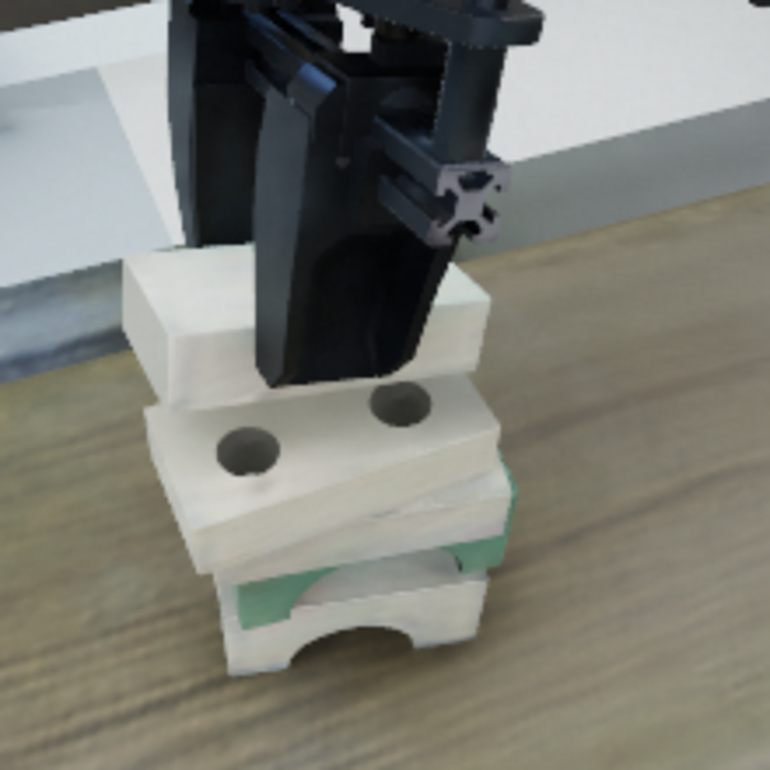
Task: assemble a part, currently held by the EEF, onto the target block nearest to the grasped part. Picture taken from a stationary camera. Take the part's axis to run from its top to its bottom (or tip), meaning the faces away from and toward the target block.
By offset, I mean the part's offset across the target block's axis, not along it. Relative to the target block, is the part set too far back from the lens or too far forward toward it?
Too far back from the lens, 8 mm.
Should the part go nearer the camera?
Yes
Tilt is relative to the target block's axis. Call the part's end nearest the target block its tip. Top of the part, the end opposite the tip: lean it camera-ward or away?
Camera-ward
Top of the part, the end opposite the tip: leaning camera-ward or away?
Away
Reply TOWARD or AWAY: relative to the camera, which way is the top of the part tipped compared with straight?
AWAY
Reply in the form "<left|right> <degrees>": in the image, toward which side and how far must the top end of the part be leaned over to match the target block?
left 6.1
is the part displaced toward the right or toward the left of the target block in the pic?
toward the left
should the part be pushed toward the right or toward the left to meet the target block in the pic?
toward the right
